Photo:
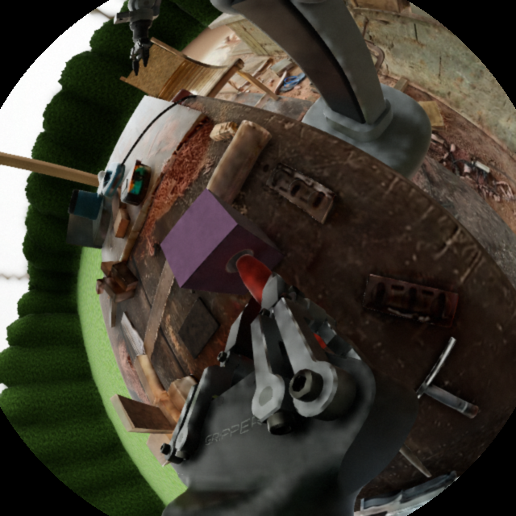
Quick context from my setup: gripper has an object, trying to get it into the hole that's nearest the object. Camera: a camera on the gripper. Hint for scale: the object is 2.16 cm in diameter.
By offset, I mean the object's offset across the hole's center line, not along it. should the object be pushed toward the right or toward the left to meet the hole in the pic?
toward the left

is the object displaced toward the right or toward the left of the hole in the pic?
toward the right

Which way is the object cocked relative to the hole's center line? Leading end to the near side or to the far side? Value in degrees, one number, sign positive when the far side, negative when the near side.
3

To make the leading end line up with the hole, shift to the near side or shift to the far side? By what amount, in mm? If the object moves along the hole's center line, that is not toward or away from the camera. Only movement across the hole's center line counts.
Near side, 1 mm
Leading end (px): [243, 260]
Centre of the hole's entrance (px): [240, 261]
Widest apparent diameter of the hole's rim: 31 px
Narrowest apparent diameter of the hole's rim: 15 px
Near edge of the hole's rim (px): [234, 255]
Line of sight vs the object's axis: 58 degrees
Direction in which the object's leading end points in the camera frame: [-0.57, -0.65, 0.50]
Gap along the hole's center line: 0 mm
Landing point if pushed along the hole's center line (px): [243, 260]
